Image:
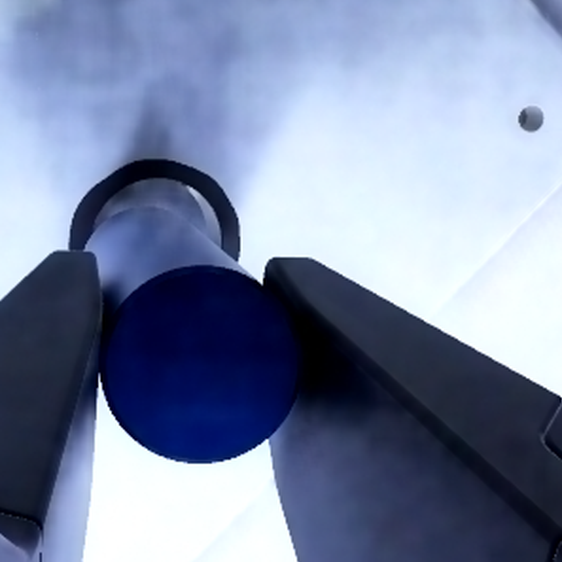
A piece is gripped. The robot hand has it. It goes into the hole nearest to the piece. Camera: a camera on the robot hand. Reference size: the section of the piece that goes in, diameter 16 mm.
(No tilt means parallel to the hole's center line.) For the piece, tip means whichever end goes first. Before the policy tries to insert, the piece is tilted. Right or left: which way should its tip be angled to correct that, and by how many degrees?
Left, 7 degrees
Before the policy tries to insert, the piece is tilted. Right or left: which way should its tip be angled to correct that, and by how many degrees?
Left, 7 degrees
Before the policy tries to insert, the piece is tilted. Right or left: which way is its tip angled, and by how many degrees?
Right, 7 degrees
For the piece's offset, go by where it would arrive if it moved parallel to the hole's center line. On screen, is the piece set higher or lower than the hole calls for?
lower
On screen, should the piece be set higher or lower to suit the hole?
higher
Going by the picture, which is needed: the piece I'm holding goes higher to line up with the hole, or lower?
higher
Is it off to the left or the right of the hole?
left
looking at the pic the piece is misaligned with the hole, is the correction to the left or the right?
to the right
